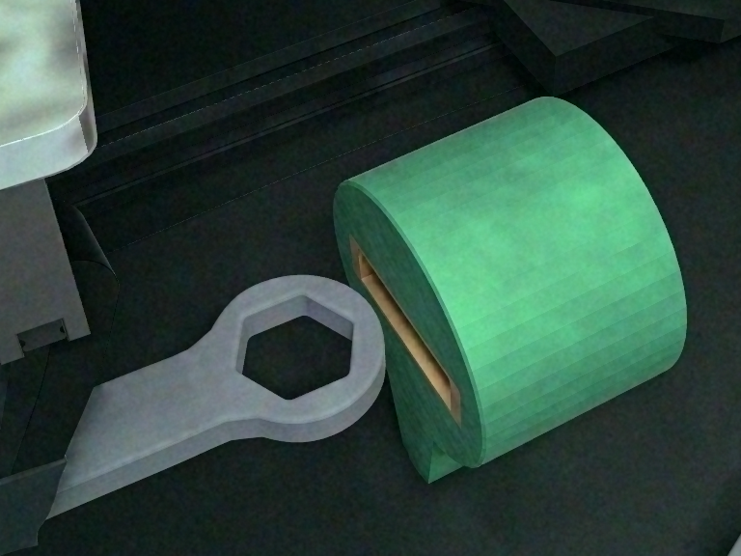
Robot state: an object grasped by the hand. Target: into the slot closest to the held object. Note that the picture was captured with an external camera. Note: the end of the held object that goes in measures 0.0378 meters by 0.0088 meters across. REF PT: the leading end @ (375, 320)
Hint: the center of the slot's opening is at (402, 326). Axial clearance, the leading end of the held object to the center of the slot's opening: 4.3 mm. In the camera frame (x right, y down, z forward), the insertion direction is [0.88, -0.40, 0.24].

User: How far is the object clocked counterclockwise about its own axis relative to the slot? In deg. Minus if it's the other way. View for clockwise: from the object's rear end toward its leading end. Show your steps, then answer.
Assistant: Across its leading end, its midline runs from (360, 296) to (390, 345)
Matched to the slot, that would run from (360, 297) to (390, 345)
So it's rolled about 1° clockwise
Answer: -1
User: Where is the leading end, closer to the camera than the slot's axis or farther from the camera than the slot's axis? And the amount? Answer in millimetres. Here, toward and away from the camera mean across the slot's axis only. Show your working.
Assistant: Leading end at (375, 320), slot at (402, 326)
Gap along the axis ≈ 4.3 mm
Pushed straight in, it lands at (392, 312)
Its miss has a component of 3.4 px farther from the camera
Scale that way ≈ 1.14 px/mm
Offset = 3.4 / 1.14 = 3.0 mm
Answer: 3.0 mm farther
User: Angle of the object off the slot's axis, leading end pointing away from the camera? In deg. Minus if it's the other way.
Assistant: 0
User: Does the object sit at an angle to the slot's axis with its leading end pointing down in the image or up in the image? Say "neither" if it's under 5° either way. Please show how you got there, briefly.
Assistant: Leading end at (375, 320)
50 mm back along its center line: (160, 413)
If it were straight, that would be at (162, 419)
The difference has a component of 6.9 px up in the image
At about 4.82 px/mm, that's 6.9 / 4.82 = 1.4 mm
Its rear end leans asin(1.4 / 50) = 2° that way, so its leading end points down in the image
Answer: neither
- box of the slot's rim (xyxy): [357, 246, 450, 411]
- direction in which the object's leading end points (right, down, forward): [0.89, -0.38, 0.25]
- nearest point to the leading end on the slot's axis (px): (385, 335)
